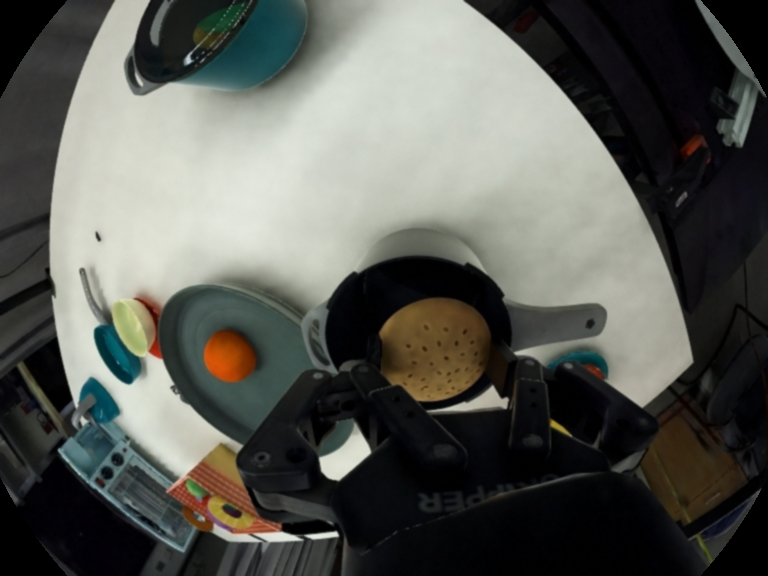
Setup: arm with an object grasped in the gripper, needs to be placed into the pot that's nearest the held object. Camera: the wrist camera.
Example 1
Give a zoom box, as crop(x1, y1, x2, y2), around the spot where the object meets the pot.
crop(320, 80, 690, 450)
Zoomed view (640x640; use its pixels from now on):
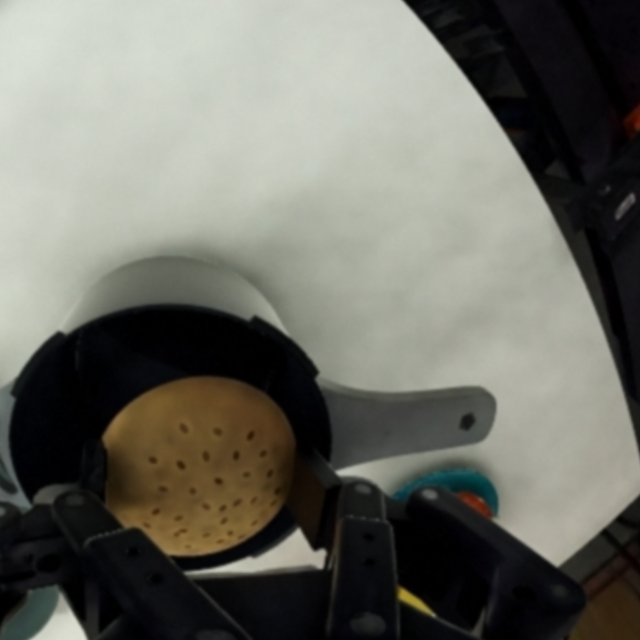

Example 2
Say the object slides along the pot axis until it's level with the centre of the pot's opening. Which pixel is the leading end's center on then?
(195, 458)

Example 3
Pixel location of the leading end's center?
(195, 464)

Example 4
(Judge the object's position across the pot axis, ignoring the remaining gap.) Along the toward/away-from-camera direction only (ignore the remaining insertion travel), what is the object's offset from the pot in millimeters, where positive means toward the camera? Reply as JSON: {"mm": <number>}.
{"mm": 1.7}

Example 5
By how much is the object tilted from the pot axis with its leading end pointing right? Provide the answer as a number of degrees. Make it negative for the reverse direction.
-6

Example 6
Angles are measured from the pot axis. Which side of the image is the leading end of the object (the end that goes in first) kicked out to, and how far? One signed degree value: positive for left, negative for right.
6°

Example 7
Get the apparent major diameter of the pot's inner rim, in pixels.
314

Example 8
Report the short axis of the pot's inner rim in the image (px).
259

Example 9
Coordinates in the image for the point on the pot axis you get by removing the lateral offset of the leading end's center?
(168, 468)

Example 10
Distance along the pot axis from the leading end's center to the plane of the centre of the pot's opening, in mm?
4.0 mm

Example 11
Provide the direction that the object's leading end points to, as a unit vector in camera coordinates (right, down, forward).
[0.03, -0.42, 0.91]
